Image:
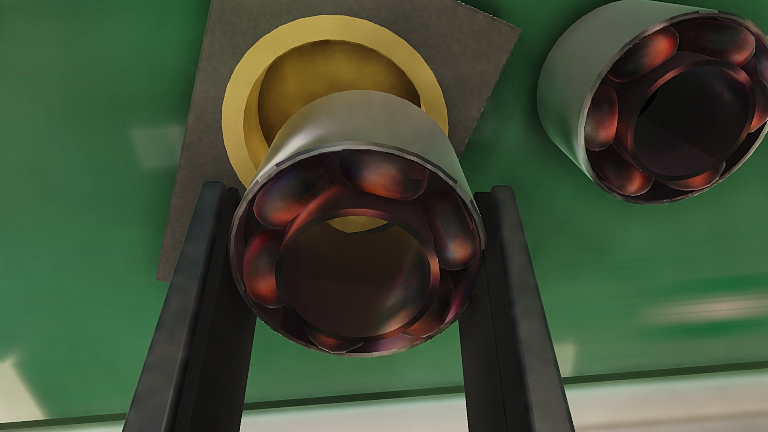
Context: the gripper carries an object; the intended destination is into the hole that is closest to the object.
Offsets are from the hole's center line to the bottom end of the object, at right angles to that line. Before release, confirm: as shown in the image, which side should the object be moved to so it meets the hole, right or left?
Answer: Left

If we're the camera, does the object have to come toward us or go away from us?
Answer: toward us
